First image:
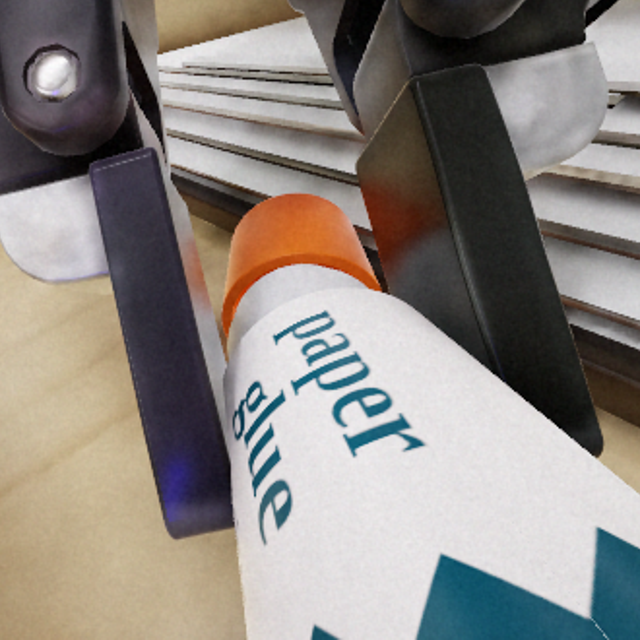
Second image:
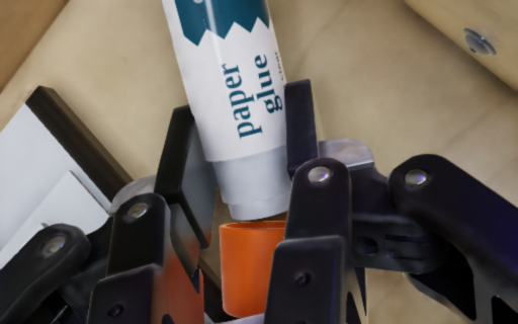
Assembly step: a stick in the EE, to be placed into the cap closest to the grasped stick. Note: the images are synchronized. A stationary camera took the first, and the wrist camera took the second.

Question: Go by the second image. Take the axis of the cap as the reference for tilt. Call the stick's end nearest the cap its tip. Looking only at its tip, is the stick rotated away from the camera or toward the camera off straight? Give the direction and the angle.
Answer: Away from the camera, 12°
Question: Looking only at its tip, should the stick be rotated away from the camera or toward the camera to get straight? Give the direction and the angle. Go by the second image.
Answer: Toward the camera, 12°
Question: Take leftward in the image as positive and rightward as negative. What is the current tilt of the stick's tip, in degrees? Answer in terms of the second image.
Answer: -13°
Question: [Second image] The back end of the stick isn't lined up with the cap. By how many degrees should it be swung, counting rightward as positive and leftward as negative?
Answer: +13°
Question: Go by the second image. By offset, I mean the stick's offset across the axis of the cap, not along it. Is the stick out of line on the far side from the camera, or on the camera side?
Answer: On the camera side, 4 mm.
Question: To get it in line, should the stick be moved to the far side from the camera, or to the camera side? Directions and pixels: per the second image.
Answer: To the far side from the camera, 4 mm.
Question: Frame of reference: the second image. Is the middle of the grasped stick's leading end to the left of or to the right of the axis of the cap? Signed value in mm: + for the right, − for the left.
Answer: 0
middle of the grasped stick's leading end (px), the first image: (298, 327)
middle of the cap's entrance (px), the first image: (301, 321)
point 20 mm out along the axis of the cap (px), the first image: (314, 419)
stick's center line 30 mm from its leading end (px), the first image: (375, 473)
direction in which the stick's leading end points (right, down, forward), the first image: [-0.05, -0.37, 0.93]
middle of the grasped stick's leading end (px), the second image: (267, 206)
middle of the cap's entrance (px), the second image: (267, 224)
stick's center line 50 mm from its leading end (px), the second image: (221, 28)
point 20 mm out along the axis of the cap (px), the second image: (266, 154)
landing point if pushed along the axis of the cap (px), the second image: (267, 225)
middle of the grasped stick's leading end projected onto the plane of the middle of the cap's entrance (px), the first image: (295, 305)
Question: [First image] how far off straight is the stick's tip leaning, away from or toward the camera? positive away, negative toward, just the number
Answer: +14°
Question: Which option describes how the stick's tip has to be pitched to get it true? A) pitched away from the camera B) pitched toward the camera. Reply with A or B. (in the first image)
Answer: B
